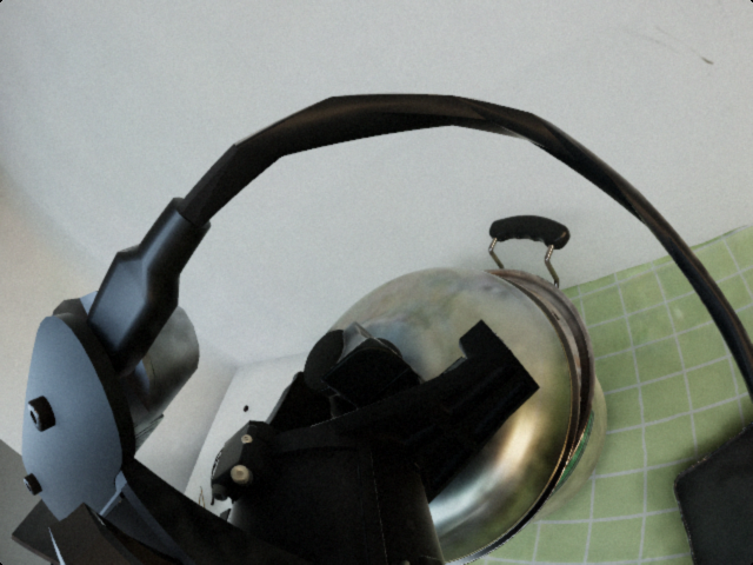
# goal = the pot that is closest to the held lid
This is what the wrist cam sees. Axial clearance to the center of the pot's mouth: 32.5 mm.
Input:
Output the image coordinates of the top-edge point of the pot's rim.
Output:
(508, 271)
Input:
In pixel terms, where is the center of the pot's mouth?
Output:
(444, 388)
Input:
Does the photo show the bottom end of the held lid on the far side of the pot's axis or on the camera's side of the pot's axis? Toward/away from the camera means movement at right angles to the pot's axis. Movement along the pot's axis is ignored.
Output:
camera's side
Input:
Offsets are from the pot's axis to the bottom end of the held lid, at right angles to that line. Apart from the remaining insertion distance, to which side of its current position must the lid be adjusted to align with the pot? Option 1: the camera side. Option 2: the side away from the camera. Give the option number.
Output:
2
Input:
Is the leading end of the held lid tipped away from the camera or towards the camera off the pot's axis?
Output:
away
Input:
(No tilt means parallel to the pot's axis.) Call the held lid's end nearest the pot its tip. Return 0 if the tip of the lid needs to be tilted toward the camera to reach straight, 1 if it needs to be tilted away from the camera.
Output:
0
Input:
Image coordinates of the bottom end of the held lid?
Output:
(410, 406)
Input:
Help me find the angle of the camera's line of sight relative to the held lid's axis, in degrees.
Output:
39.2°
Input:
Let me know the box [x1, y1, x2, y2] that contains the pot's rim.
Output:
[346, 271, 590, 536]
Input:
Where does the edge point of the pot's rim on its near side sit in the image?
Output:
(570, 450)
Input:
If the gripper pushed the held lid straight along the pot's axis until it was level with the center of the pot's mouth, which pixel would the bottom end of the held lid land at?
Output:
(438, 421)
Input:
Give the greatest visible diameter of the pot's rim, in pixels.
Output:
285 px
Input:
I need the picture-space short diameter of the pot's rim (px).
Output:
217 px
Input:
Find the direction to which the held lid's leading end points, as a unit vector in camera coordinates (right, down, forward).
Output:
[0.63, 0.56, 0.54]
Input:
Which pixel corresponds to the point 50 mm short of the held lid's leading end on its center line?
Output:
(360, 379)
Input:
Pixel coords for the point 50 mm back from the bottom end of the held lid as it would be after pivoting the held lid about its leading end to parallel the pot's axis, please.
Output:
(355, 375)
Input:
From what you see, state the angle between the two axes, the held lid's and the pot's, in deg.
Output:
6.8°
